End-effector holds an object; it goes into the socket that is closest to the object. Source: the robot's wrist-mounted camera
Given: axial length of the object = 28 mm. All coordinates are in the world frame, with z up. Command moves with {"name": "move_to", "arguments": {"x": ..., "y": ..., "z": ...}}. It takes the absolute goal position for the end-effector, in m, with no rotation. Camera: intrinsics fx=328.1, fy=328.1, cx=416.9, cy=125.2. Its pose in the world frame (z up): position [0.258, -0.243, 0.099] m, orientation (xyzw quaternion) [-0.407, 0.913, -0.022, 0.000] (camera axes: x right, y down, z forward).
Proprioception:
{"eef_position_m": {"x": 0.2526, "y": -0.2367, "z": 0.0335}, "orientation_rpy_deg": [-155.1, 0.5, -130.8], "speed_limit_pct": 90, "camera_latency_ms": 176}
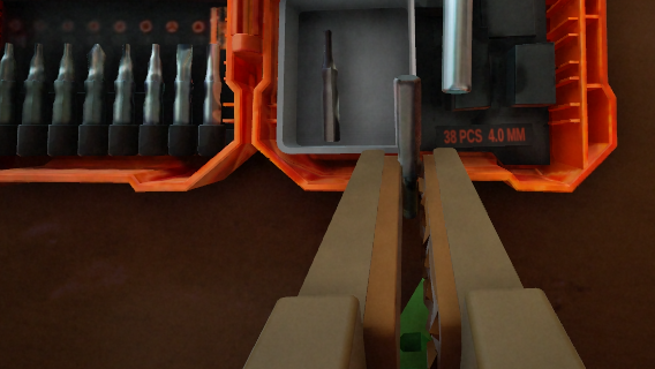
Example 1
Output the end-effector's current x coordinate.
0.2526
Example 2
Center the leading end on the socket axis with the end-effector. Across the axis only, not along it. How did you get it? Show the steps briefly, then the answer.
Now at {"x": 0.2526, "y": -0.2367, "z": 0.0335}
Move by {"x": 0.0002, "y": 0.0002, "z": 0.0085}
x: 0.2526 + 0.0002 = 0.2528
y: -0.2367 + 0.0002 = -0.2365
z: 0.0335 + 0.0085 = 0.0420
=> {"name": "move_to", "arguments": {"x": 0.2528, "y": -0.2365, "z": 0.0420}}
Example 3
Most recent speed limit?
90%
